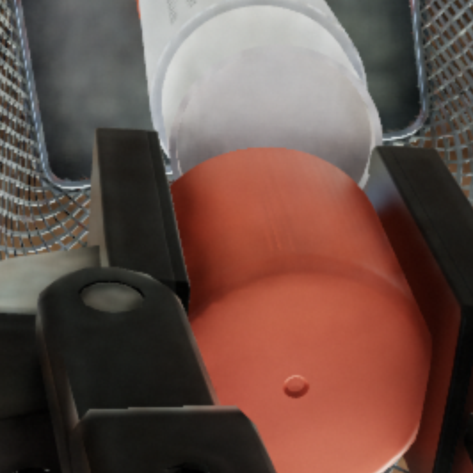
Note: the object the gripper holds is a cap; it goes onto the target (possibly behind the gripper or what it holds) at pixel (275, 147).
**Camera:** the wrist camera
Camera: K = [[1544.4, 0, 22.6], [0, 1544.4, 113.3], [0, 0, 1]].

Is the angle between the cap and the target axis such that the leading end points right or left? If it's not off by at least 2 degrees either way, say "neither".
neither
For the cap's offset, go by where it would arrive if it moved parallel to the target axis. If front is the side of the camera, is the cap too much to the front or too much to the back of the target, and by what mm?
Too much to the back, 10 mm.
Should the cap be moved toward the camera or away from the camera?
toward the camera
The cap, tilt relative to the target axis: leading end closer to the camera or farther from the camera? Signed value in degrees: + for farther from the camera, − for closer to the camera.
-6
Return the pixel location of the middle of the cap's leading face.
(259, 259)
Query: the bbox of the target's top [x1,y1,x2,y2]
[169, 44, 381, 246]
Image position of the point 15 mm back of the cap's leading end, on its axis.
(279, 329)
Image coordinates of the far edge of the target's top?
(304, 243)
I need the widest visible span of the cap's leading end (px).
249
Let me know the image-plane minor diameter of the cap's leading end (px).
219
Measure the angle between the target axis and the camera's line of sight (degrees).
18
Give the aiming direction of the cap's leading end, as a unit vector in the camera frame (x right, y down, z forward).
[0.01, -0.37, 0.93]
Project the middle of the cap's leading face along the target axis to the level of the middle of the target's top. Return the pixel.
(255, 246)
